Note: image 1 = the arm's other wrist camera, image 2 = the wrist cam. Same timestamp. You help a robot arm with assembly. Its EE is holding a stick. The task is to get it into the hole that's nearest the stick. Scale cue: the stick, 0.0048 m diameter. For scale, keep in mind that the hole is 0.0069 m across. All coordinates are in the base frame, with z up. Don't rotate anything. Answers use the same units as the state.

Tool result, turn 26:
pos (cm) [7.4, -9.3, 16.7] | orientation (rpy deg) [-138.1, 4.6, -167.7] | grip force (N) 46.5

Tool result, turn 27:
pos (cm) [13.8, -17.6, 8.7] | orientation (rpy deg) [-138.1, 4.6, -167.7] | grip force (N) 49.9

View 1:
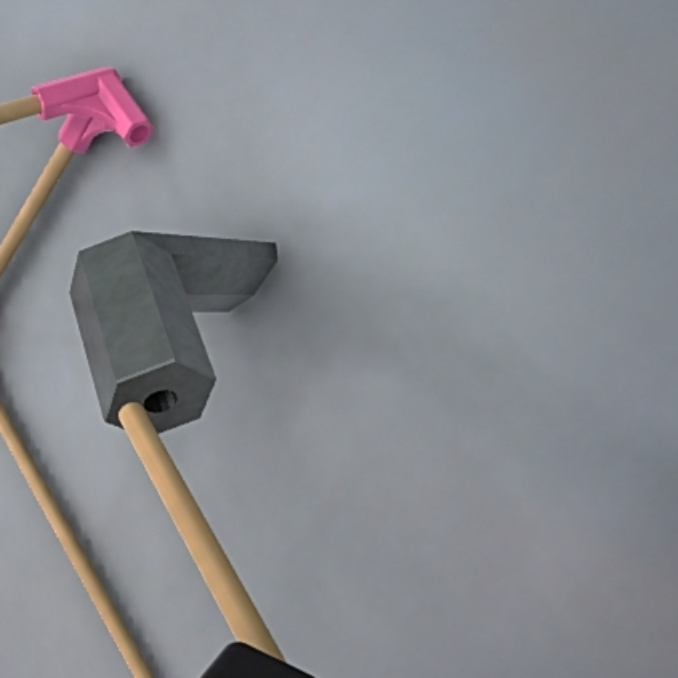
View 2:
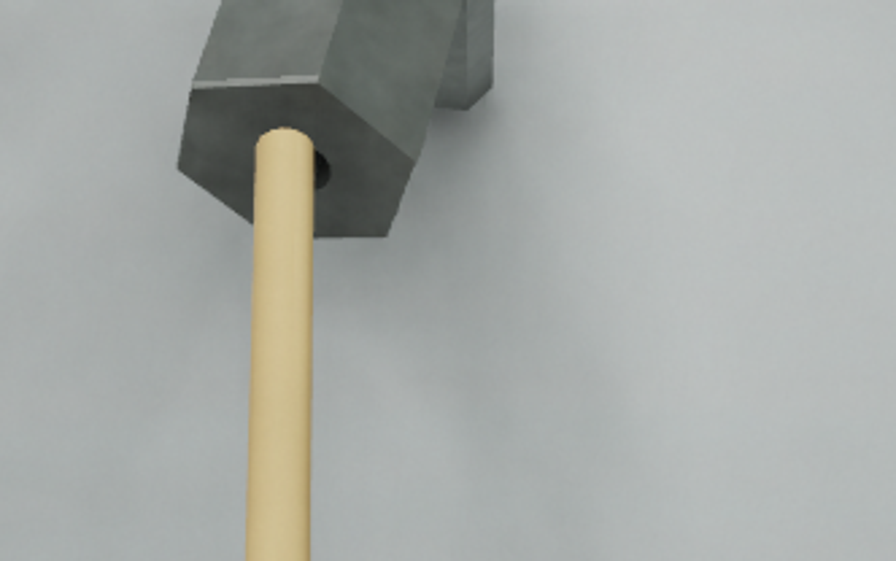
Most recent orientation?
[-138.1, 4.6, -167.7]
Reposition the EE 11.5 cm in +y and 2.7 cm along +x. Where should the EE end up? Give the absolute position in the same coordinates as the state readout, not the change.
[16.5, -6.1, 8.7]
